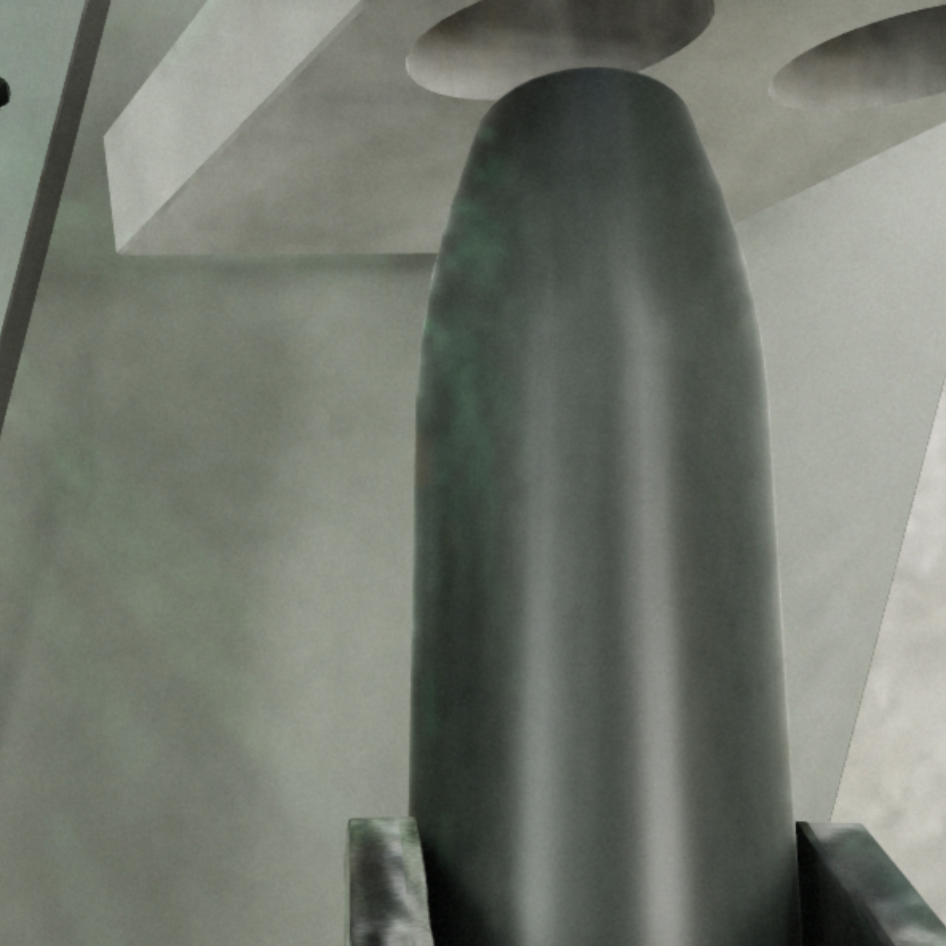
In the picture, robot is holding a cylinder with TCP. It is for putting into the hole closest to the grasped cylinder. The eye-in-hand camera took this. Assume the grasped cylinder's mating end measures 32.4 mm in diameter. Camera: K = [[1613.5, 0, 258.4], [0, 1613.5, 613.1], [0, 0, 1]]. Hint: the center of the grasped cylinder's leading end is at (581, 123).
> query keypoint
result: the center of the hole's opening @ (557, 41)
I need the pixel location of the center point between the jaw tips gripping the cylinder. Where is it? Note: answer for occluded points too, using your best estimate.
(588, 907)
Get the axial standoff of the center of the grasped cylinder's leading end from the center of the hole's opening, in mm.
9 mm
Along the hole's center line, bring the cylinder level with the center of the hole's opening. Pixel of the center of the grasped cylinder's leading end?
(573, 54)
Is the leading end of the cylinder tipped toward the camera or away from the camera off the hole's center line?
away
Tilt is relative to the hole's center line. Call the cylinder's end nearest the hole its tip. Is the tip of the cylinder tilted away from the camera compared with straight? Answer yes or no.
yes
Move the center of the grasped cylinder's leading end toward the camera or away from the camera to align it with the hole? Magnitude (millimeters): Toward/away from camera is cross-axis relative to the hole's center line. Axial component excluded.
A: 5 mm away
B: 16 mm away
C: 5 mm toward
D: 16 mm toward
C
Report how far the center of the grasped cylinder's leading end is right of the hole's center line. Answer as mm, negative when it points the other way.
2
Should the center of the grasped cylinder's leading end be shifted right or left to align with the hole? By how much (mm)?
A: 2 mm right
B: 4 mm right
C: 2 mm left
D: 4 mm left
C
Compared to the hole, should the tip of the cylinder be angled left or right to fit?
Left.
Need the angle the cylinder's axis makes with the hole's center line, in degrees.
17 degrees
